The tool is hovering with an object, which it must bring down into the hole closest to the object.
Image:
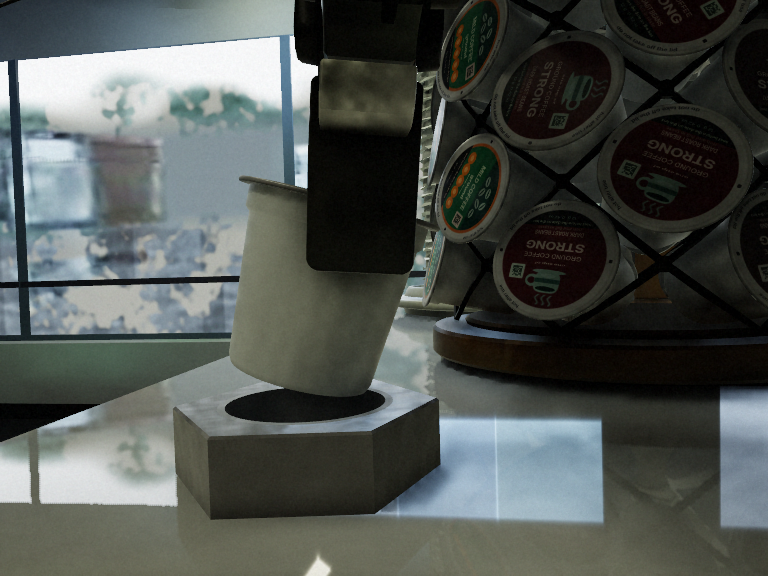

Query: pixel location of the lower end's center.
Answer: (299, 373)
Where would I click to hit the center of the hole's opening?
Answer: (306, 401)
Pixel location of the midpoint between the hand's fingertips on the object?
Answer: (357, 267)
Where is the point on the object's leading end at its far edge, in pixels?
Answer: (300, 357)
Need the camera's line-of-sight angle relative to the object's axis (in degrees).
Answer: 76°
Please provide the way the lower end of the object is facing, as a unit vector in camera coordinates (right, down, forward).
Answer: [-0.25, 0.97, 0.08]
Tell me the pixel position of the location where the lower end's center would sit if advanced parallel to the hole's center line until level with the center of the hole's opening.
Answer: (300, 399)
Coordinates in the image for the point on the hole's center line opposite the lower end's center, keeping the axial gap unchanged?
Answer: (305, 375)
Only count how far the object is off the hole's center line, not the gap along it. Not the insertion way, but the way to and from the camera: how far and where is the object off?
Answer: 3 mm too far from the camera
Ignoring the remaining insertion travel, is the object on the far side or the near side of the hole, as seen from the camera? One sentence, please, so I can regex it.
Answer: It is on the far side.
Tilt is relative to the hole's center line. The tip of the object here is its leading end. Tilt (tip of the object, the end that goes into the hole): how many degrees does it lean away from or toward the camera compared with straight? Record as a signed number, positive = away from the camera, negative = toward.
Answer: 5°
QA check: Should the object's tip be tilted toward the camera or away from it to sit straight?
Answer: The tip should be tilted 5° toward the camera.
